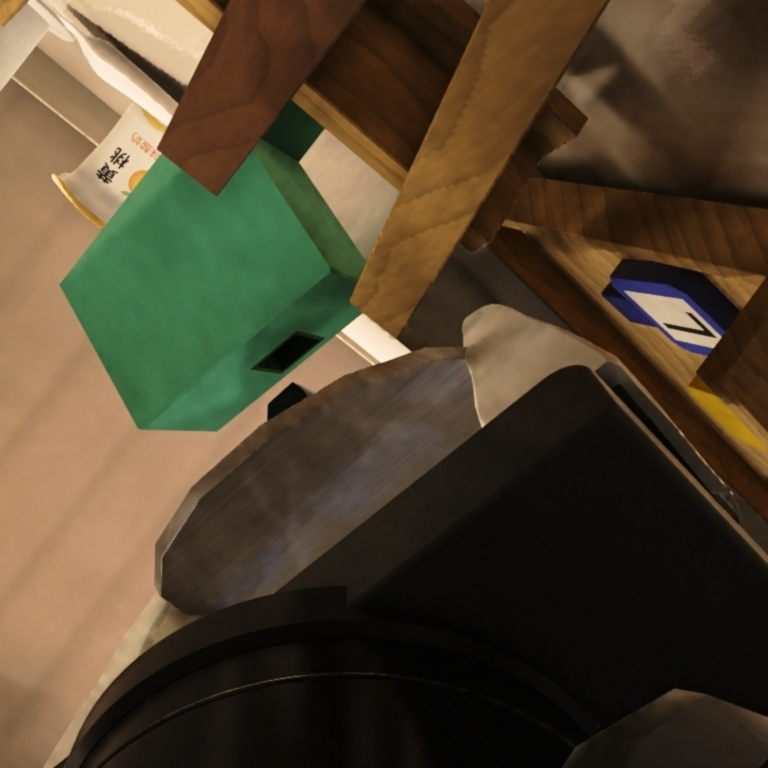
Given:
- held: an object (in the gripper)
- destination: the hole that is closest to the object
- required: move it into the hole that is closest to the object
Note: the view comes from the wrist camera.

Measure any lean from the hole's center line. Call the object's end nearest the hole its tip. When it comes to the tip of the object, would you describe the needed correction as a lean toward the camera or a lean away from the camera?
Toward
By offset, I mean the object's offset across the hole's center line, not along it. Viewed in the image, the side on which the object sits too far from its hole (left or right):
Left
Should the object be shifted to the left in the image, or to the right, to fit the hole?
It should be shifted to the right.
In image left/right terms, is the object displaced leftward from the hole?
Yes
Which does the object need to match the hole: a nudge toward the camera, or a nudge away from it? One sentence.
It needs a nudge toward the camera.
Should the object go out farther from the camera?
No
